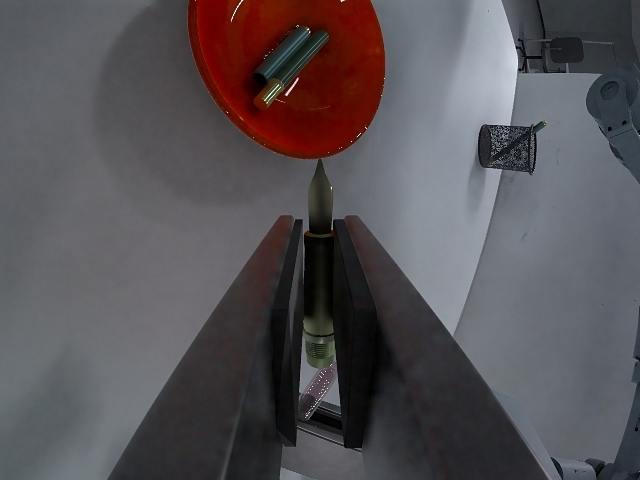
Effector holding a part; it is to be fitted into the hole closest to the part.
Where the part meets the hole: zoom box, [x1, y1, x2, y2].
[280, 330, 390, 440]
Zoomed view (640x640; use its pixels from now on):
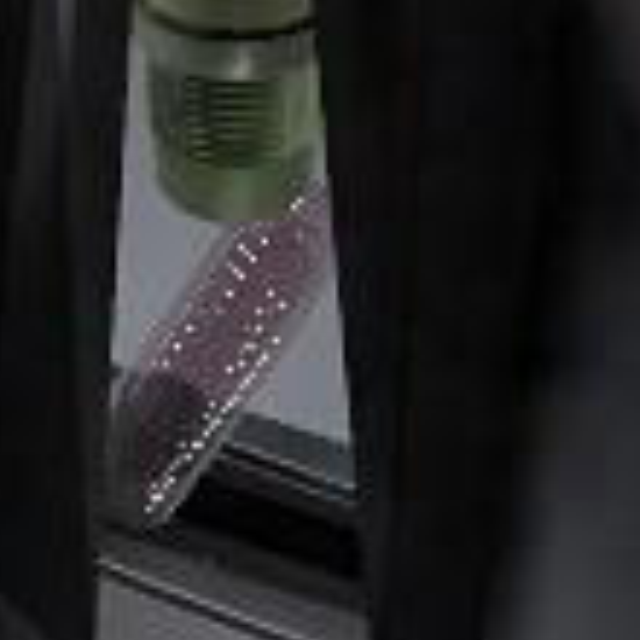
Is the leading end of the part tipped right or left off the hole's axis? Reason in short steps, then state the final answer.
Leading end at [306, 208]
20 mm back along its center line: [168, 414]
If it were straight, that would be at [299, 450]
The difference has a component of 131.6 px left
At about 15.96 px/mm, that's 131.6 / 15.96 = 8.2 mm
Its back end leans asin(8.2 / 20) = 24° that way, so its leading end points right
Answer: Right
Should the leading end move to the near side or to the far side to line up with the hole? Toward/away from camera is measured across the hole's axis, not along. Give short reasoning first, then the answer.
Leading end at [306, 208], hole at [234, 180]
Gap along the axis ≈ 5.6 mm
Pushed straight in, it lands at [308, 130]
Its miss has a component of 51.2 px to the far side
Scale that way ≈ 10.61 px/mm
Offset = 51.2 / 10.61 = 4.8 mm
Answer: Near side
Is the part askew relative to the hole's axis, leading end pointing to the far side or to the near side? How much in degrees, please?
Near side, 4°
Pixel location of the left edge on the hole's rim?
[166, 179]
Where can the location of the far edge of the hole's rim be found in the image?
[235, 141]
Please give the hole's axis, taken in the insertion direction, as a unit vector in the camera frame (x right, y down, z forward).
[0.00, -0.96, -0.28]
